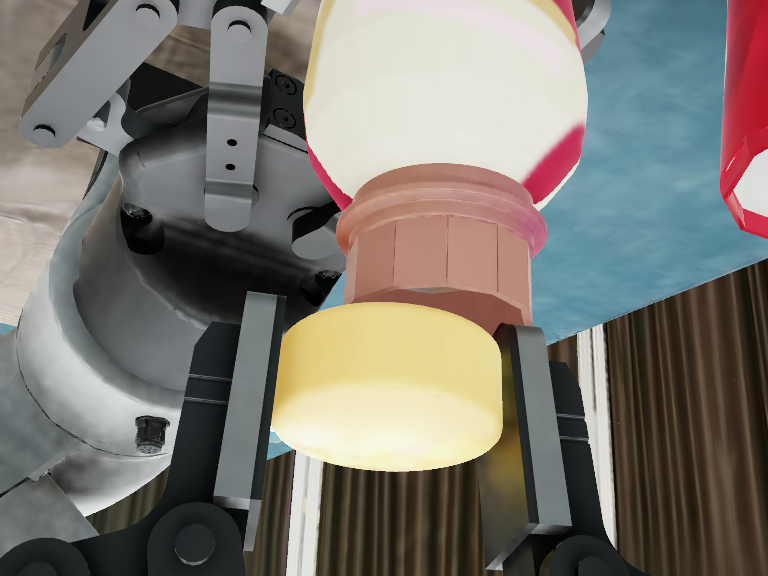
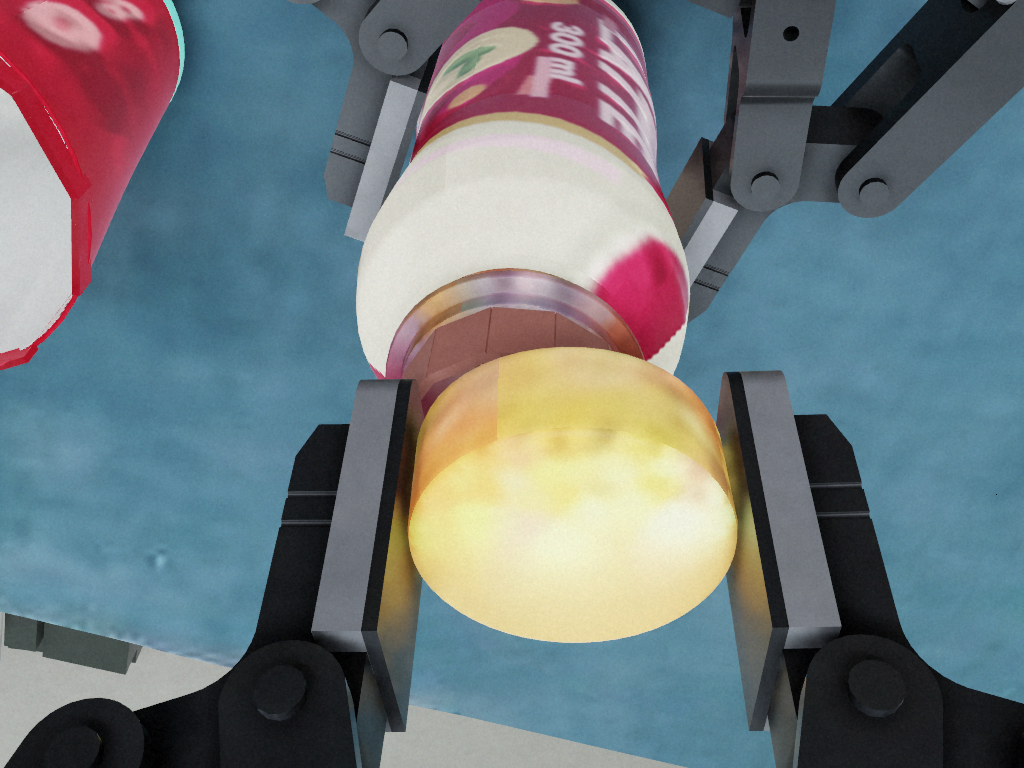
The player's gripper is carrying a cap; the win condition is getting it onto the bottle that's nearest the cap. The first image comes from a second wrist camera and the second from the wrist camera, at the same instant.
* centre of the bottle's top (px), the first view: [437, 322]
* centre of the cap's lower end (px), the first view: [391, 348]
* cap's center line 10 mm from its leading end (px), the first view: [389, 401]
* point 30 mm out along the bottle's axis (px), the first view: [430, 497]
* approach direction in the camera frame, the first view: [0.06, -0.91, 0.40]
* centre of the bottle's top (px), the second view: [512, 456]
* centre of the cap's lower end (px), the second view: [566, 455]
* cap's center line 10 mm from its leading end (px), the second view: [567, 513]
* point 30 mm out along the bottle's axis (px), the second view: [504, 619]
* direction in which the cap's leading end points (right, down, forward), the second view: [0.03, -0.64, 0.77]
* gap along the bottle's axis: 4.5 mm
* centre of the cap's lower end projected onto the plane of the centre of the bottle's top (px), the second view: [566, 435]
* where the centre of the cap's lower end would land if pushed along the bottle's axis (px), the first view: [393, 324]
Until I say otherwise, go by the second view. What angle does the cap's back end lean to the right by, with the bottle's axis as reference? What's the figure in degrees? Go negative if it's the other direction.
0.3
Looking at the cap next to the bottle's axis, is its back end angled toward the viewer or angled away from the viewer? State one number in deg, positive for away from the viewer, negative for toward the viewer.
7.1
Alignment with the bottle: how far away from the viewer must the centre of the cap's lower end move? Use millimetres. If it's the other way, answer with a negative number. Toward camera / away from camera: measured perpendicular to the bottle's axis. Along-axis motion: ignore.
3.7
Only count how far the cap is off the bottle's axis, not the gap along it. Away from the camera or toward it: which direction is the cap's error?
Toward the camera.
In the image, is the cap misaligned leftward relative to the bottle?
No
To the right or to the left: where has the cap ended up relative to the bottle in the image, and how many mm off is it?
To the right, 7.0 mm
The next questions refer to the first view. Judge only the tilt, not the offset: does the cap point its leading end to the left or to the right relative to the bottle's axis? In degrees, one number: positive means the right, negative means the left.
-1.5
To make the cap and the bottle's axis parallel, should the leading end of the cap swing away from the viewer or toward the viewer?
toward
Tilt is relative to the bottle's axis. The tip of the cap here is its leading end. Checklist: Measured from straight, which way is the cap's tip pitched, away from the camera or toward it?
The tip is pitched 7.0° away from the camera.
